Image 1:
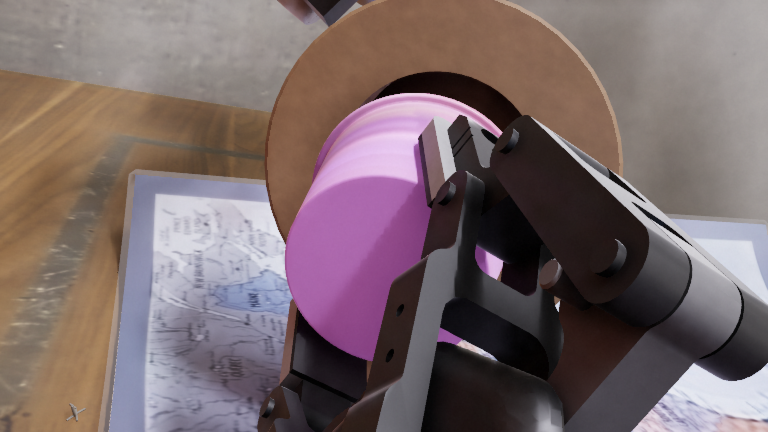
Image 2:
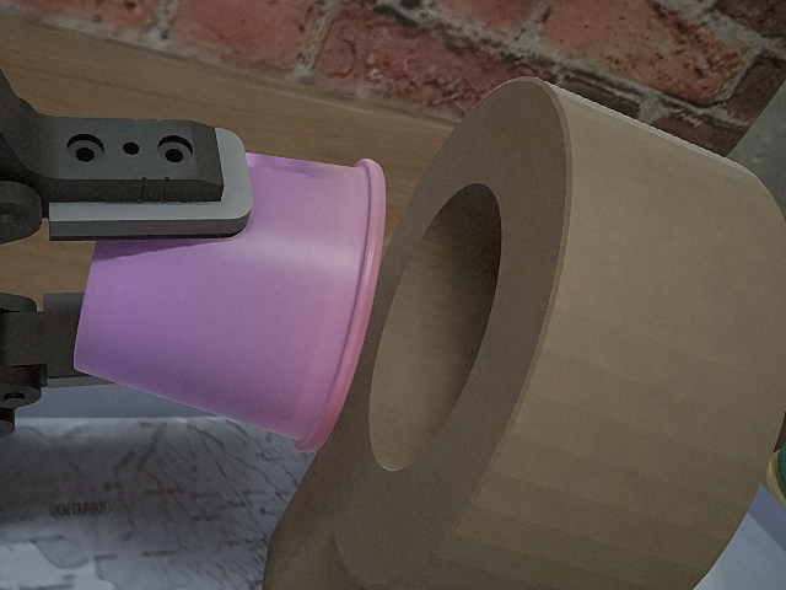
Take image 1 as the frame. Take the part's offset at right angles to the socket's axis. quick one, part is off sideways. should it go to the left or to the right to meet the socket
to the right

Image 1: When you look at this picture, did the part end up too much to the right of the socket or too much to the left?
left

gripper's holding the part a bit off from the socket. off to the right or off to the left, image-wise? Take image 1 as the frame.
to the left

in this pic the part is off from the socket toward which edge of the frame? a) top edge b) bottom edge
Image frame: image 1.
b

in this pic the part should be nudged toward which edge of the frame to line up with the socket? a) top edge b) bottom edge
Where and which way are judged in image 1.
a

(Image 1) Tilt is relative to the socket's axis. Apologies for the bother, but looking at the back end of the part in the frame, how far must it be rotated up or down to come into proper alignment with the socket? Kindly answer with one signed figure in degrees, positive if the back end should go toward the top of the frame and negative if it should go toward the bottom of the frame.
+6.3°
